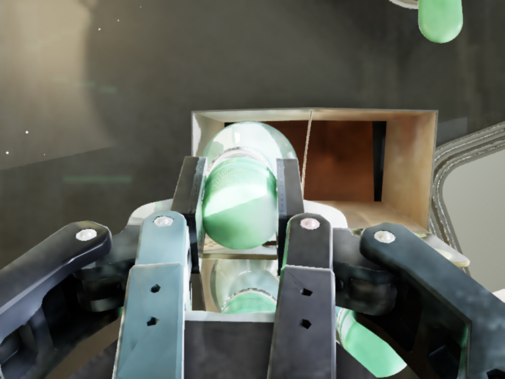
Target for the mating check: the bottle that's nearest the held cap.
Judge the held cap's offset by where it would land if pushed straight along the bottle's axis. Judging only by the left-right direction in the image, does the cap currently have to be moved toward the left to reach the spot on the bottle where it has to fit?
Yes
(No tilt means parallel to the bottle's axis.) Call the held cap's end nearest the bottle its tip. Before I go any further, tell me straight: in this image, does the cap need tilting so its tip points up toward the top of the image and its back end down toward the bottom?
No
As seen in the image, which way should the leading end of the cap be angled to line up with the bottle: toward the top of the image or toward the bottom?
bottom
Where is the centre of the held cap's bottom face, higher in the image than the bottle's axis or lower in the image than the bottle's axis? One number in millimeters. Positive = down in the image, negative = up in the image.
0.6
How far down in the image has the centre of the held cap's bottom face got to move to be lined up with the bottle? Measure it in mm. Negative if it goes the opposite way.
-0.6
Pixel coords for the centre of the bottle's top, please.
(235, 184)
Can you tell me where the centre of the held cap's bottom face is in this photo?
(241, 188)
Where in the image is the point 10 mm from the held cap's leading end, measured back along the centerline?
(240, 204)
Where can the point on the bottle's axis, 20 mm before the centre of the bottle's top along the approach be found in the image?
(229, 191)
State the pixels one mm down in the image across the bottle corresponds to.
2.8
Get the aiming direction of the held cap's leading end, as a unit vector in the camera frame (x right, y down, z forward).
[0.02, -0.52, 0.86]
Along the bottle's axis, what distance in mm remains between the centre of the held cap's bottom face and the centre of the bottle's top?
Can't tell exactly when looking along the axis: probably 1 to 20 mm. A side view would help.
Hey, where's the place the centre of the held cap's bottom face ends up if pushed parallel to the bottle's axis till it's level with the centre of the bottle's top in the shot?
(243, 186)
